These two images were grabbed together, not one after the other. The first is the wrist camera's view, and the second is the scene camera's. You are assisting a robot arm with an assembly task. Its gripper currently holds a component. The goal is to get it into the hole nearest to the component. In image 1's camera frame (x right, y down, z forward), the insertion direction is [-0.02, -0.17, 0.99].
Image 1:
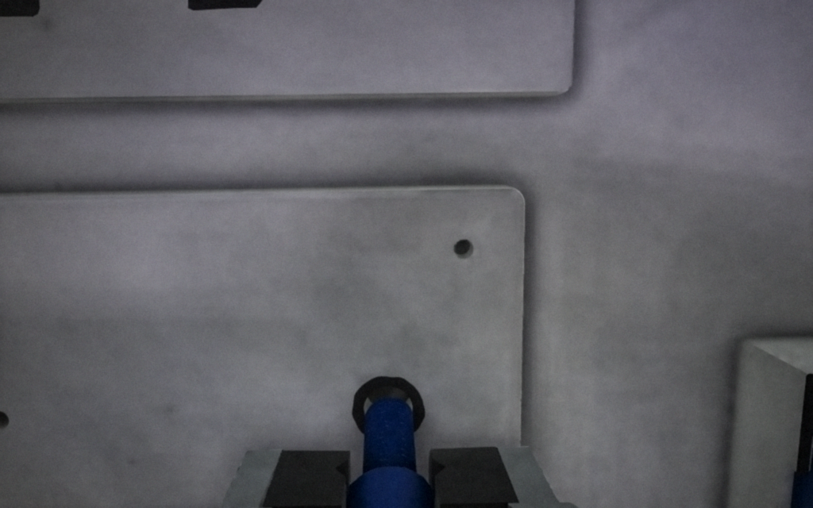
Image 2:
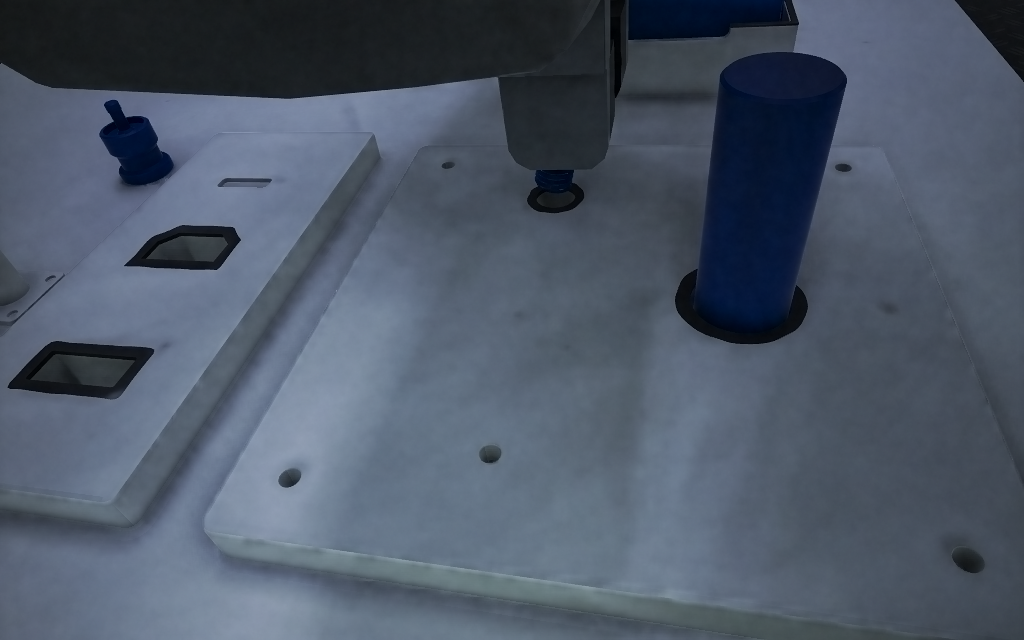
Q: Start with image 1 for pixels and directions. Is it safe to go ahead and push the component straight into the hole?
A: Not yet. Tilt the component's back end 11° to the near side, pivoting on its leading end. Then slide it straight in.
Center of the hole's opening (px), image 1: [388, 409]
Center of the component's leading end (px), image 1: [388, 415]
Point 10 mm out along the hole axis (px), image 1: [387, 435]
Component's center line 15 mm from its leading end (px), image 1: [389, 476]
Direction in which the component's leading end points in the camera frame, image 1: [-0.04, -0.36, 0.93]
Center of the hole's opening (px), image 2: [555, 196]
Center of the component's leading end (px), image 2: [552, 183]
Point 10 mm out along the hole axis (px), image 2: [553, 156]
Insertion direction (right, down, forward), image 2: [0.11, 0.73, 0.68]
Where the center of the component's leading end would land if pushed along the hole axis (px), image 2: [553, 196]
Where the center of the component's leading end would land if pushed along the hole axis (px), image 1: [389, 407]
